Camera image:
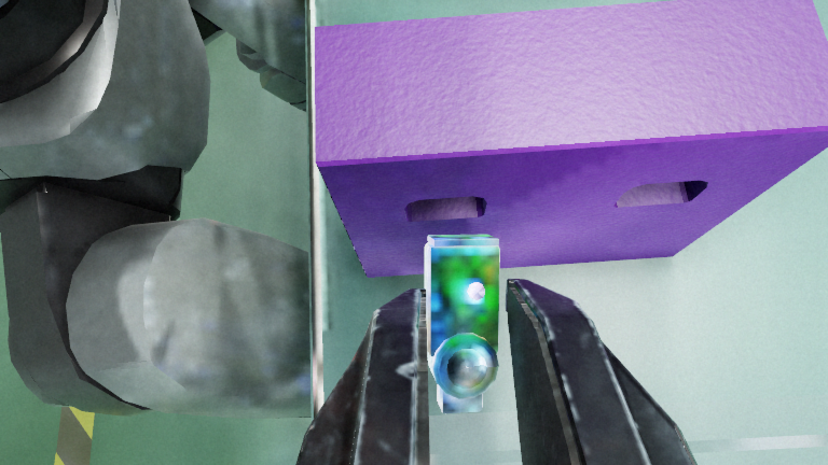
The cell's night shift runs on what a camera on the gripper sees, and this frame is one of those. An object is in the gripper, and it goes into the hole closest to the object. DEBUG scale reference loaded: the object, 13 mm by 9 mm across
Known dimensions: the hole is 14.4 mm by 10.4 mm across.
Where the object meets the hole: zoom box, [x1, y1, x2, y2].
[330, 115, 680, 465]
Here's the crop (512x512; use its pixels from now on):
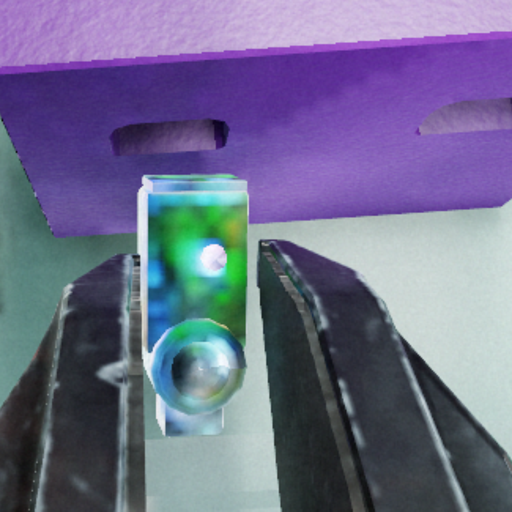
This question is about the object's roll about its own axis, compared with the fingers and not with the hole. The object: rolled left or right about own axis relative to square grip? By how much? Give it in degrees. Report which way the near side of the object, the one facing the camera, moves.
right, 8°
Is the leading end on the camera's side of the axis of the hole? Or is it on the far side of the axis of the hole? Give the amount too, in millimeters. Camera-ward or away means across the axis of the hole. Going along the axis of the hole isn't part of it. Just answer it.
far side, 4.1 mm
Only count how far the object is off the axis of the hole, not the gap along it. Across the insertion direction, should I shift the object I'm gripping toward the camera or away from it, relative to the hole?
I should shift it toward the camera.
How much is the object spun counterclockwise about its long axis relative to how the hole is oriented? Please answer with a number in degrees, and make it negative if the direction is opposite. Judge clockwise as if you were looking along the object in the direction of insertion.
-8
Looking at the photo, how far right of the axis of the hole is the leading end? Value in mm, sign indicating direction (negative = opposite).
2.5
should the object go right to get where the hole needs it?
no
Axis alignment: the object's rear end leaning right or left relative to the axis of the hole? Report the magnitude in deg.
left, 5°
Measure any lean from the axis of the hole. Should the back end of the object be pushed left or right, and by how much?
Right, 5°
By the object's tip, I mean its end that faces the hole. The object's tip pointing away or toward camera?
toward
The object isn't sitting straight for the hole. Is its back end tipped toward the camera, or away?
Away
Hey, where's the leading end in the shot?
(193, 177)
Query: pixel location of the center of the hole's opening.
(169, 137)
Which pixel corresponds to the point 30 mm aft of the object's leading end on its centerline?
(191, 411)
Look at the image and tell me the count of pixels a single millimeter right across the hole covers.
8.3
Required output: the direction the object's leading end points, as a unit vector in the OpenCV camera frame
[0.00, -1.00, -0.10]
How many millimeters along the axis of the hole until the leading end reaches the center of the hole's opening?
4.0 mm
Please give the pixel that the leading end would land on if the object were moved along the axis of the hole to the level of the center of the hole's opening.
(190, 147)
